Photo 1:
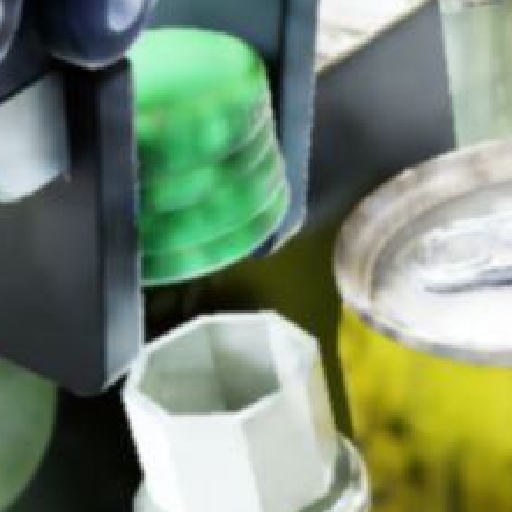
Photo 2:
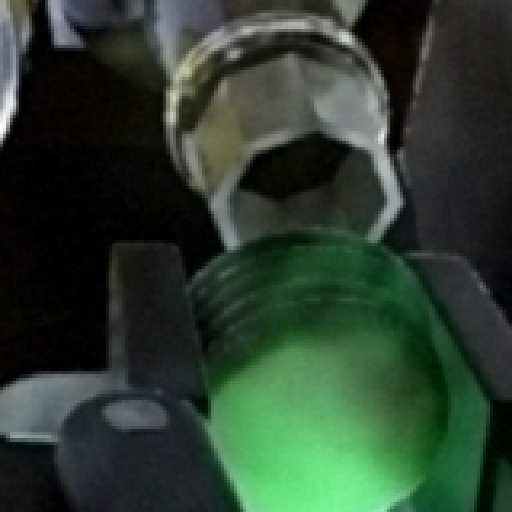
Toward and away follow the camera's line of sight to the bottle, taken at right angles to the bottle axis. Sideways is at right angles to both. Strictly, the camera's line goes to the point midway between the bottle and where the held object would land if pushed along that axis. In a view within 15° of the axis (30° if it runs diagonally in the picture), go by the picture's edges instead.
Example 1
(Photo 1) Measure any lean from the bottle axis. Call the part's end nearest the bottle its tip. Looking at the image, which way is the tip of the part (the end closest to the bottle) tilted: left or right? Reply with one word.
left
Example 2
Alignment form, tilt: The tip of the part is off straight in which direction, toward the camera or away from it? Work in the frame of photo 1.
The tip is off straight by 3° toward the camera.
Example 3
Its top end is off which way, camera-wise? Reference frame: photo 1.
Away from the camera.
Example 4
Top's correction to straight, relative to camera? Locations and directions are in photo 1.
3° toward the camera.
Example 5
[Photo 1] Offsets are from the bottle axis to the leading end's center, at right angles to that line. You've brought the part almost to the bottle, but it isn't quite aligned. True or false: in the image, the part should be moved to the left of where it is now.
False
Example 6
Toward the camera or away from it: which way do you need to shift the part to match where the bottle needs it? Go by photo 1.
Toward
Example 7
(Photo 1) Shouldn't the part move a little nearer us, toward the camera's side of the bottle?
Yes
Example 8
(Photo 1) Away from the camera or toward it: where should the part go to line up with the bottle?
Toward it
